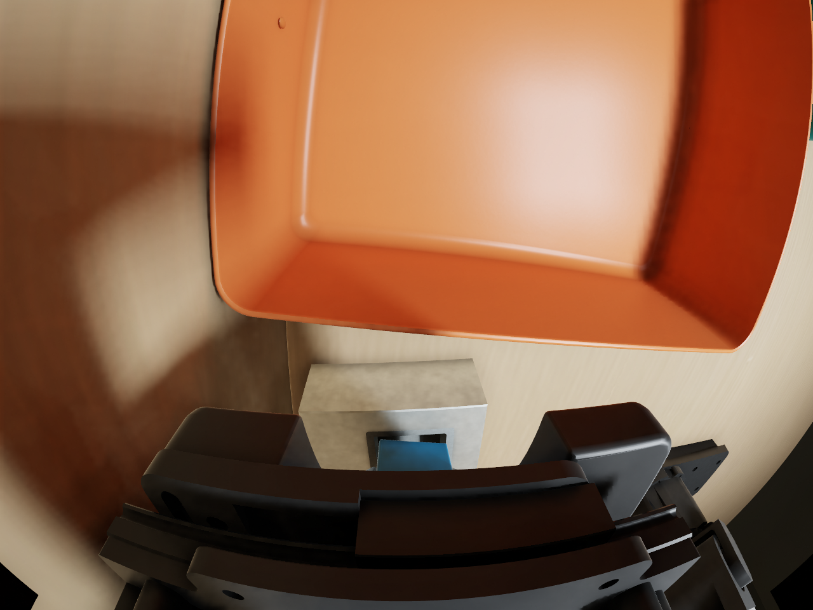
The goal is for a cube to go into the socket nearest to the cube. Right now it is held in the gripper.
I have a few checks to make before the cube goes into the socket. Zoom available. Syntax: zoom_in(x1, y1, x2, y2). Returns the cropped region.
zoom_in(360, 400, 480, 520)
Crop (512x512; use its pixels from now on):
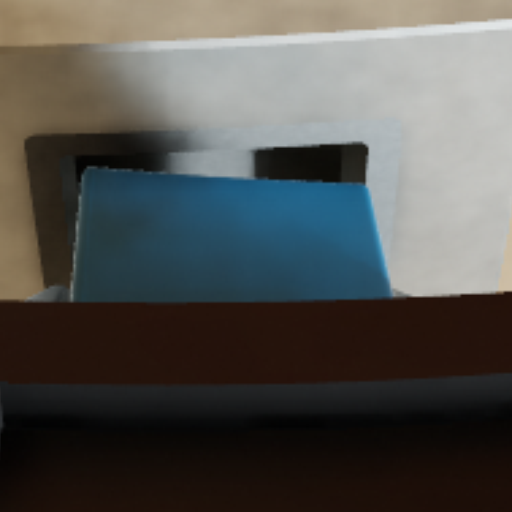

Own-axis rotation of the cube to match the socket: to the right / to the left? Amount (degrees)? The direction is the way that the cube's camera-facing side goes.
left, 7°

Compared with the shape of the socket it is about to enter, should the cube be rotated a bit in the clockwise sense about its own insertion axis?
No

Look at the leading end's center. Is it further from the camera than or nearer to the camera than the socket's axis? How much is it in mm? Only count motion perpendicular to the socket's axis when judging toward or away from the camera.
nearer, 3 mm

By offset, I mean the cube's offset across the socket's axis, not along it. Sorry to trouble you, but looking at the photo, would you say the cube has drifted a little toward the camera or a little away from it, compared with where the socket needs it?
toward

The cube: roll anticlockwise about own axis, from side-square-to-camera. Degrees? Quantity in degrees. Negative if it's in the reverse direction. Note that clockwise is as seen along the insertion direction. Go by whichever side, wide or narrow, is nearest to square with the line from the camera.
-8

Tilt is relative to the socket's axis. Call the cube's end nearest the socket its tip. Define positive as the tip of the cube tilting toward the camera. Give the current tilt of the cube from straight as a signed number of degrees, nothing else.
-17

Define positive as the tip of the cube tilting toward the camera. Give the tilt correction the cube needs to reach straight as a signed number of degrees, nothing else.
17

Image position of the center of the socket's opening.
(216, 246)

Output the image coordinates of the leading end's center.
(213, 287)

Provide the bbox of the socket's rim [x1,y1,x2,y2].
[58, 141, 369, 334]

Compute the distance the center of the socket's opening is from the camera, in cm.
17.8 cm

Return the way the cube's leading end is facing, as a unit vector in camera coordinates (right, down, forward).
[-0.02, -0.17, 0.99]

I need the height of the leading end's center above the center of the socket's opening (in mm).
8 mm

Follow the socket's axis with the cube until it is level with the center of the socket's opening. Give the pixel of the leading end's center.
(209, 229)
